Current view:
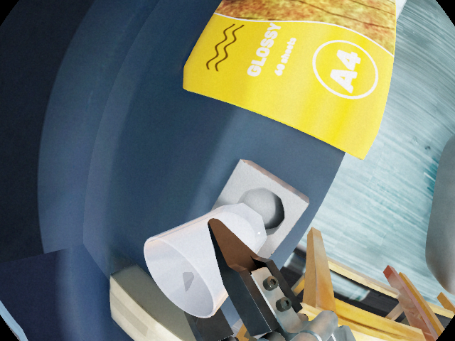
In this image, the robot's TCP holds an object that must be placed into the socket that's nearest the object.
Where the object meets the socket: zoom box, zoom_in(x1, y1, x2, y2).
zoom_in(130, 130, 330, 330)
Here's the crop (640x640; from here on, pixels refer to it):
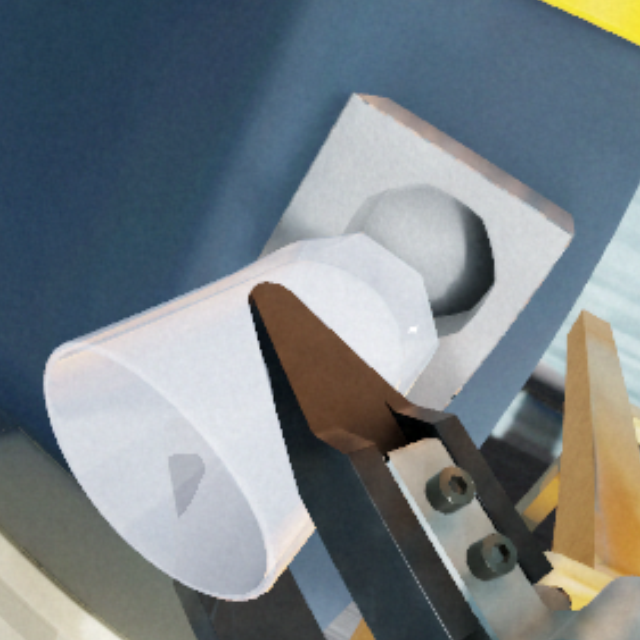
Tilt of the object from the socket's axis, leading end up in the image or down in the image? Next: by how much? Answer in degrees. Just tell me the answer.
10.0° up
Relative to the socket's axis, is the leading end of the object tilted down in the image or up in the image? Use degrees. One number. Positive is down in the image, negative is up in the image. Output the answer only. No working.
-10.0
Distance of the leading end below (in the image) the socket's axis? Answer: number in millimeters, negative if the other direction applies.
5.1
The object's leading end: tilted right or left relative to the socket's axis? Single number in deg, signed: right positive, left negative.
9.3
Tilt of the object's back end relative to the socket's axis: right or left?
Left
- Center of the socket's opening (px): (414, 264)
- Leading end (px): (358, 310)
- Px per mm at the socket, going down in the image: 3.4
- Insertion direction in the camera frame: [0.40, -0.01, 0.92]
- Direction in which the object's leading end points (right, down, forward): [0.54, -0.18, 0.82]
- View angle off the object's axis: 39.6°
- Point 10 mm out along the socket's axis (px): (405, 273)
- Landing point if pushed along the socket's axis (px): (393, 280)
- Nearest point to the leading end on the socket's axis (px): (382, 293)
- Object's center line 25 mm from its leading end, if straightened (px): (316, 345)
